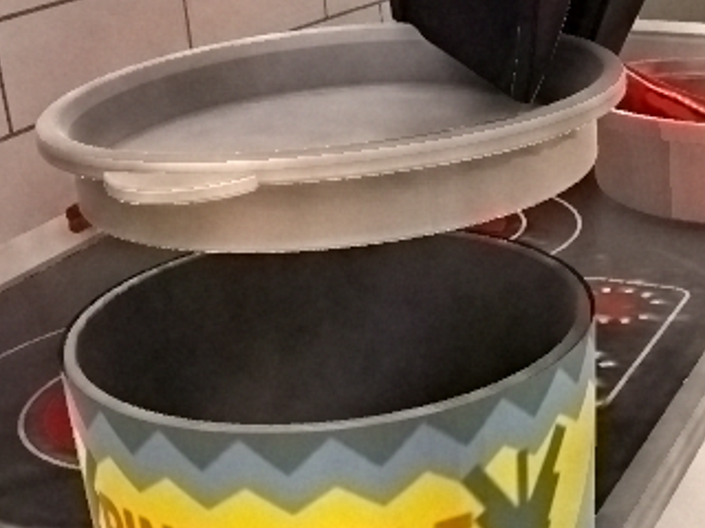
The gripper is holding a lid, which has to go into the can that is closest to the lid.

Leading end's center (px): [336, 161]
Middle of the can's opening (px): [324, 308]
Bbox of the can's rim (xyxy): [76, 229, 575, 422]
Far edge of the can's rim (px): [319, 231]
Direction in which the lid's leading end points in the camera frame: [0.08, 0.86, 0.50]
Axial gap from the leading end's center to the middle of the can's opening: 17.6 mm
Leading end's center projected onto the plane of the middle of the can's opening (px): [349, 306]

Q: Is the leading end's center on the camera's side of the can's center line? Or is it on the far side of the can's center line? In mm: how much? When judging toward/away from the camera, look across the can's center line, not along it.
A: 0.3 mm to the camera's side

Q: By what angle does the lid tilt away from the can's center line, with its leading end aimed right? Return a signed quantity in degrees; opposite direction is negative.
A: 0.9

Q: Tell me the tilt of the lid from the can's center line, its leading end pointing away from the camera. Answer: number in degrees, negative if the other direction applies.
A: 1.1

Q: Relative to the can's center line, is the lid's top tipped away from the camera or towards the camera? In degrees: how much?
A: 1.1 deg towards
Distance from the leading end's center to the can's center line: 2.9 mm
